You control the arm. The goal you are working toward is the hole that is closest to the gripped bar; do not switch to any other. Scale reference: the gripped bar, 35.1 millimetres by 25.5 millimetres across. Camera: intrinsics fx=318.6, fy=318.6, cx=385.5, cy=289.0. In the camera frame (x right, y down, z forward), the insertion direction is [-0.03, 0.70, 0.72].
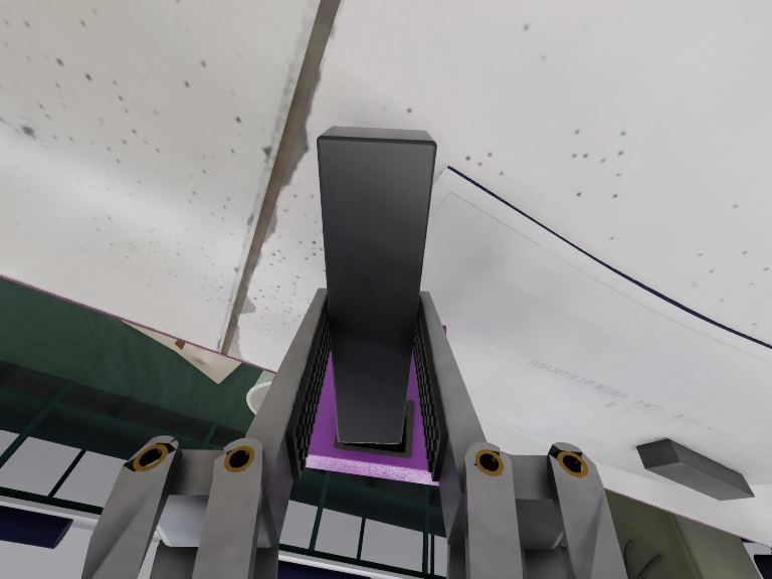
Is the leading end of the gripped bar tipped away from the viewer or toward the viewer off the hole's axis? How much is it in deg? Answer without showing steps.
12° toward

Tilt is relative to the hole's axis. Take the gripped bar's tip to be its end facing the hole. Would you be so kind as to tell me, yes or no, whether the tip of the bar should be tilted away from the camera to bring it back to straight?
Yes

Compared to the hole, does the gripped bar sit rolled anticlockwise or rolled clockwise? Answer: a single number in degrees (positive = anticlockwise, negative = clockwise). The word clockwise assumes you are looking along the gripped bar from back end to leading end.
6

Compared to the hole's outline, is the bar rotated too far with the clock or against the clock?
against

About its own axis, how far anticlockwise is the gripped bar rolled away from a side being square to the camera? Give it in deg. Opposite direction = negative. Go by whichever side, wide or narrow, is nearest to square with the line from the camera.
-1

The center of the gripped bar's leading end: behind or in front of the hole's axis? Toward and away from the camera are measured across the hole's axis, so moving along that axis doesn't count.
In front
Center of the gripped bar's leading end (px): (370, 423)
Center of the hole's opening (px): (376, 423)
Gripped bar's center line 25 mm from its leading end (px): (371, 394)
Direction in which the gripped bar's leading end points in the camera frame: [-0.04, 0.84, 0.55]
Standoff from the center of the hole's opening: 18 mm
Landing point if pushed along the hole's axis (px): (370, 434)
